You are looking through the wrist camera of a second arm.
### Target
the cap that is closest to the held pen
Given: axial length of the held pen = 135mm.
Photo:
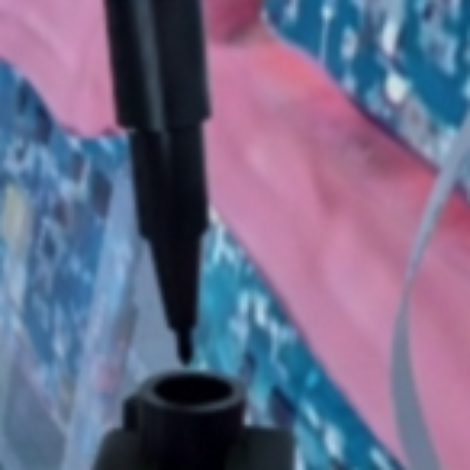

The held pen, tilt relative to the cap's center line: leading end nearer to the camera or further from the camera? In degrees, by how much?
further, 1 deg
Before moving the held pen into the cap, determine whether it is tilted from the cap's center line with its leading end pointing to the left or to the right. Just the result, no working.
right
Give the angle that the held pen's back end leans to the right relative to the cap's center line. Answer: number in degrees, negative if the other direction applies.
-6
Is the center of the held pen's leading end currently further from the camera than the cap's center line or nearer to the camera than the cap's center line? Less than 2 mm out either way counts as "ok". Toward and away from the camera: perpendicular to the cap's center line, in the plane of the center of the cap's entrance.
further
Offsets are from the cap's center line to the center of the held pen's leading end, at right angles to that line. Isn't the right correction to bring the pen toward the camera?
Yes
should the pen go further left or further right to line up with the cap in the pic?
further right
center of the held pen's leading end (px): (186, 365)
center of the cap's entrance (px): (193, 390)
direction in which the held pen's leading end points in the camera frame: [0.06, 0.97, 0.24]
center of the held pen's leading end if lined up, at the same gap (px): (193, 383)
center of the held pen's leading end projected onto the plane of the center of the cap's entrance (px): (186, 372)
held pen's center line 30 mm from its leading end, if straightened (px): (194, 81)
